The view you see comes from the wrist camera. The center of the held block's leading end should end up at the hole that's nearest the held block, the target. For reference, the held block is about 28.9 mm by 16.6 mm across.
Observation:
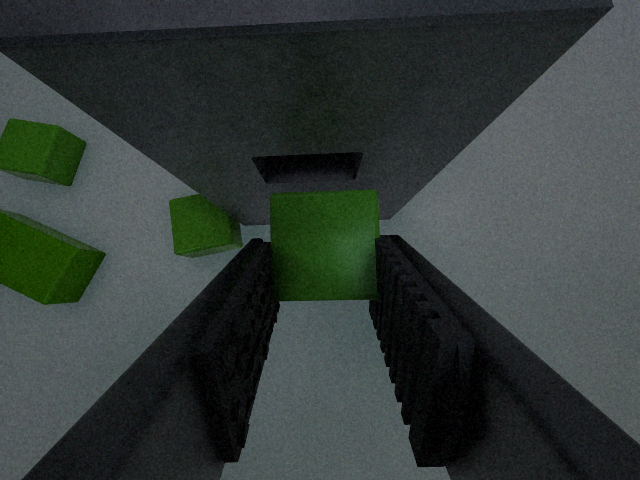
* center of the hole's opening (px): (309, 169)
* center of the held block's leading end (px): (324, 197)
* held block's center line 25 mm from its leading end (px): (326, 282)
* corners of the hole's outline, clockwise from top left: (250, 156), (363, 151), (355, 179), (266, 183)
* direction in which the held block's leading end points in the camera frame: [-0.02, -1.00, 0.07]
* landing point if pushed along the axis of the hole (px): (322, 171)
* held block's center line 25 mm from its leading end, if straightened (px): (328, 283)
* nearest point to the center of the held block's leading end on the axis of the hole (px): (310, 196)

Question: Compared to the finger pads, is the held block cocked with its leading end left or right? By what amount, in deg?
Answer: 0 deg

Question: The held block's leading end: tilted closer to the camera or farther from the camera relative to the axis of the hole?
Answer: closer

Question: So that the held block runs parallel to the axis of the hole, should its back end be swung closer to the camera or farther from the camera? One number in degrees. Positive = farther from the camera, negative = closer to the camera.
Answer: -6

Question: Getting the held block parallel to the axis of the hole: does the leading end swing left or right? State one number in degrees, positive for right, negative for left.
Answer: -1

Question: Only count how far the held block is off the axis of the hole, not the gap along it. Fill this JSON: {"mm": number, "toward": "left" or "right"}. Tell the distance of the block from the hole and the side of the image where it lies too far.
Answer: {"mm": 4.1, "toward": "right"}

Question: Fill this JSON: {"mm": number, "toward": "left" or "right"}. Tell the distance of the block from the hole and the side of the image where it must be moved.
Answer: {"mm": 4.1, "toward": "left"}

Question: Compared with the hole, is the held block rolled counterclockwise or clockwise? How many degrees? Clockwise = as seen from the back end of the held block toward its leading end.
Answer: counterclockwise, 2 deg
